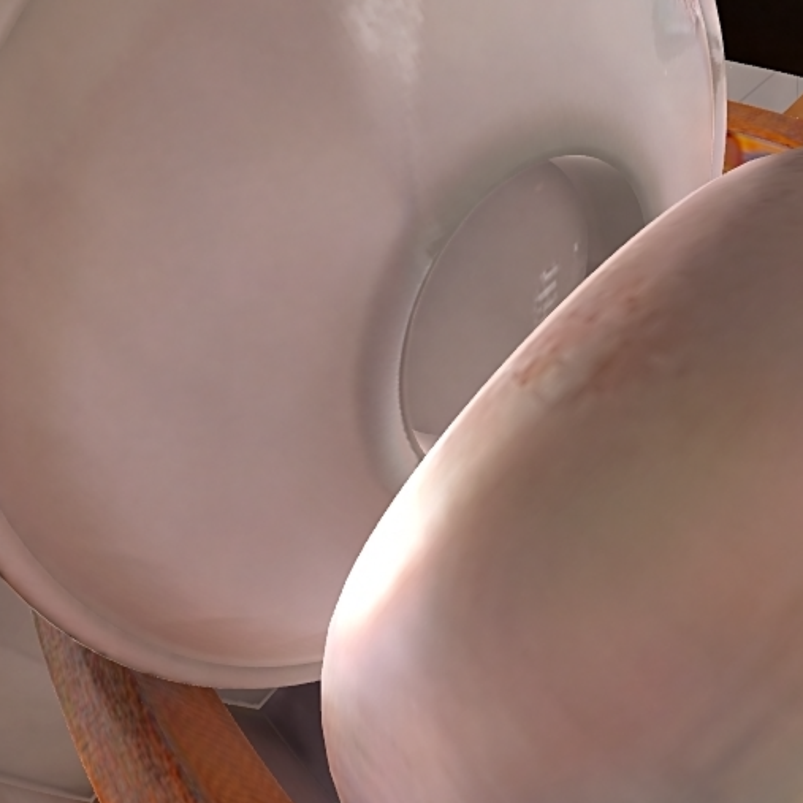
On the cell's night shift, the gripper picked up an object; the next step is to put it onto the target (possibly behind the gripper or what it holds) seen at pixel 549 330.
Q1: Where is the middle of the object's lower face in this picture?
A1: (564, 416)

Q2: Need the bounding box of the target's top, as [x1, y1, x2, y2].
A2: [378, 126, 663, 507]

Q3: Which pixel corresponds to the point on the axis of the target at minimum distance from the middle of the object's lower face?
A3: (643, 378)

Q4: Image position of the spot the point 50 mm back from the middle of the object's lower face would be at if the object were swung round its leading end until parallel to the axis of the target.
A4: (733, 514)

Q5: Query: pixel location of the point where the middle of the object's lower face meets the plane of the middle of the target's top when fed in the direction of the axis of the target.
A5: (464, 356)

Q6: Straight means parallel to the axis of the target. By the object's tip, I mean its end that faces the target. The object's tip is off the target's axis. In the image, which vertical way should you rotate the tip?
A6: Down

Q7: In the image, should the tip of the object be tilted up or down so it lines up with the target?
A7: down

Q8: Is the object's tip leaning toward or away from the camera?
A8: It's leaning toward the camera.

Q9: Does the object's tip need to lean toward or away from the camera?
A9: It needs to lean away from the camera.

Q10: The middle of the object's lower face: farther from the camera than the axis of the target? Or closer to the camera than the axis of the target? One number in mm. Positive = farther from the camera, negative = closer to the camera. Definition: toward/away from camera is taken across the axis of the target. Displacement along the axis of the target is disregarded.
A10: -32
